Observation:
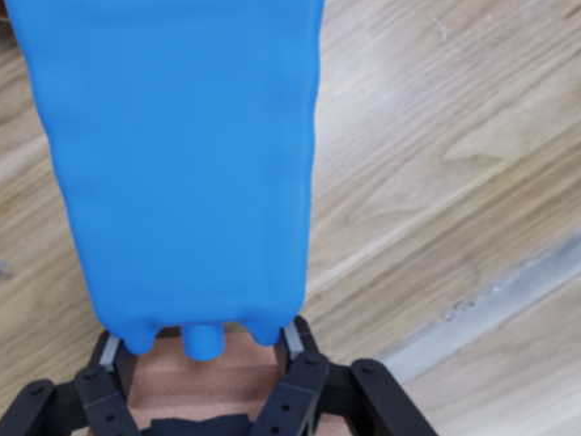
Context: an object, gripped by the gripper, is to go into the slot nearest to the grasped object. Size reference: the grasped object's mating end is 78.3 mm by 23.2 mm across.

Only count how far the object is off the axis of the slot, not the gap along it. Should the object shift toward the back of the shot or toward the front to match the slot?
Toward the back
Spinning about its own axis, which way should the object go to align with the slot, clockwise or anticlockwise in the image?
It should go anticlockwise.
